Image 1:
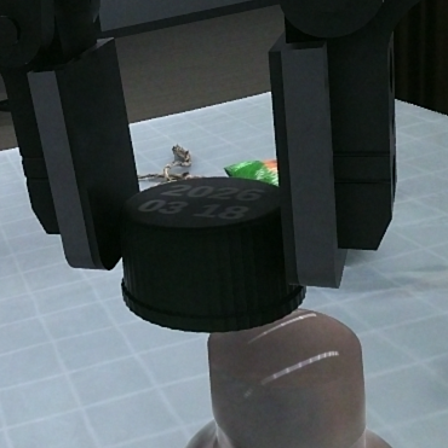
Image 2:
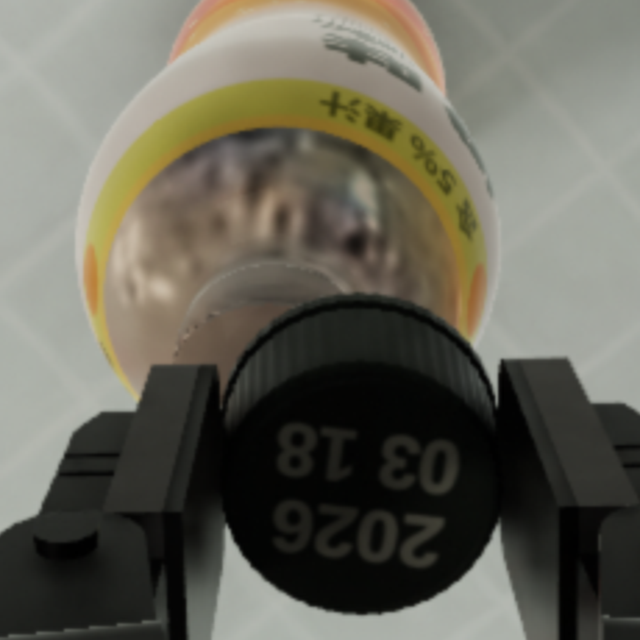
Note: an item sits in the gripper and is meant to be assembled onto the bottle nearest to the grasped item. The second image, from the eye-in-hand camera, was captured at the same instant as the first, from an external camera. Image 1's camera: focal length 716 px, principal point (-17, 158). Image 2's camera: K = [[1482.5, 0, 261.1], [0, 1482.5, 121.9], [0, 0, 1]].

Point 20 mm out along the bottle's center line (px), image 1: (272, 240)
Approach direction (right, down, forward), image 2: [0.05, -0.21, 0.98]
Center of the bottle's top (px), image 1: (281, 343)
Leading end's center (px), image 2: (358, 419)
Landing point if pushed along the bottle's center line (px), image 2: (356, 381)
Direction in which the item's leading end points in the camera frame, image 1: [0.17, 0.96, 0.24]

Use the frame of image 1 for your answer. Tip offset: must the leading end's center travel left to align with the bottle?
No
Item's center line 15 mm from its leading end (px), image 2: (361, 488)

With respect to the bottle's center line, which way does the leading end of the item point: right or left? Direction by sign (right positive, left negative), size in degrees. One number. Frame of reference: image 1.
-1
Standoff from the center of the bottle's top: 0.0110 m
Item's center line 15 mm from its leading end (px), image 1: (203, 209)
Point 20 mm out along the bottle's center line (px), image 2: (262, 479)
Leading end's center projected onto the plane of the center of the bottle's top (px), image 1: (217, 344)
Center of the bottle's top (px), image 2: (269, 403)
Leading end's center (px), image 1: (210, 290)

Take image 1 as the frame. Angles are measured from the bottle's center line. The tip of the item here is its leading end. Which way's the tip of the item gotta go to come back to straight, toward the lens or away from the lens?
Away

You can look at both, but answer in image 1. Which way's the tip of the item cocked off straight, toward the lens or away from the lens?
Toward
